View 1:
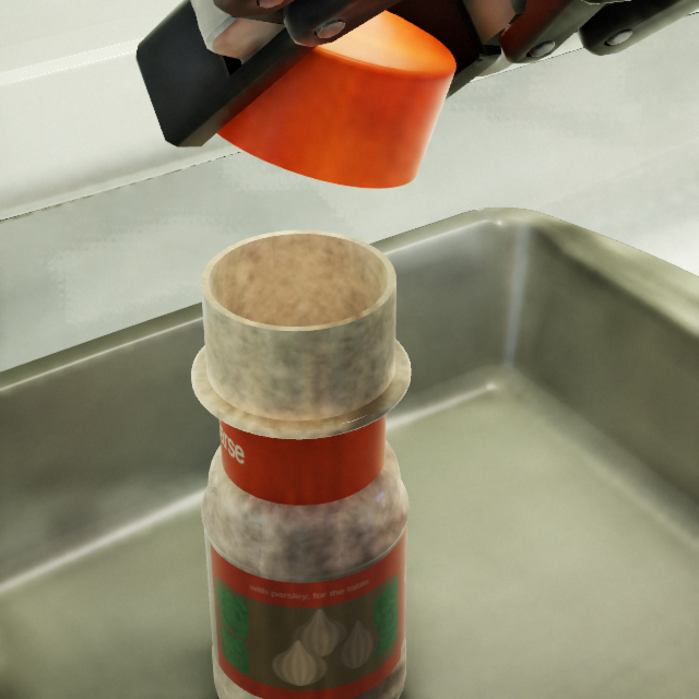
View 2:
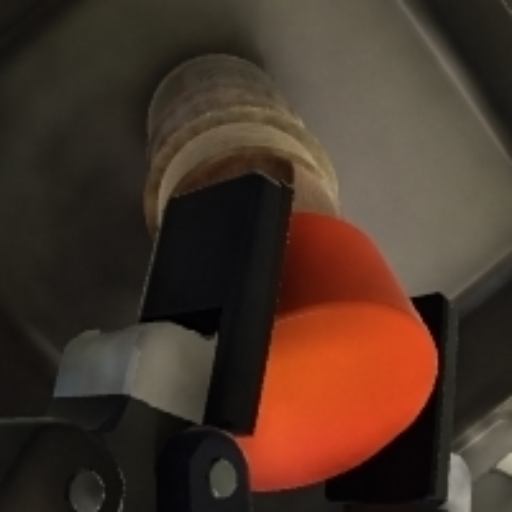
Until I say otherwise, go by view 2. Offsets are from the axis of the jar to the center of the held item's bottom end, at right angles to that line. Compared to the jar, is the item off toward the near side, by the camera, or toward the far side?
Toward the far side, 2.3 mm.
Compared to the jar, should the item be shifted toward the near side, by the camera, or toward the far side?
Toward the near side, 2.3 mm.
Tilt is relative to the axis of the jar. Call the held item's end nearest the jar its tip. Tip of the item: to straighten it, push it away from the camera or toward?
Away
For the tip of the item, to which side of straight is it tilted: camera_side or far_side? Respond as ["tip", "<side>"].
["tip", "camera_side"]
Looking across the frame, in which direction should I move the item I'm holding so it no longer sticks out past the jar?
To the right.
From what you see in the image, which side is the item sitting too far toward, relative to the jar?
The left
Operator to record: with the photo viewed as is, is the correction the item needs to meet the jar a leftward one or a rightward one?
Rightward
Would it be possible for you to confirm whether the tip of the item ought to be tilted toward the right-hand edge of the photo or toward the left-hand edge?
It ought to be tilted toward the right-hand edge.
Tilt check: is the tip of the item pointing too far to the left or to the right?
left
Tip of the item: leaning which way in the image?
Left
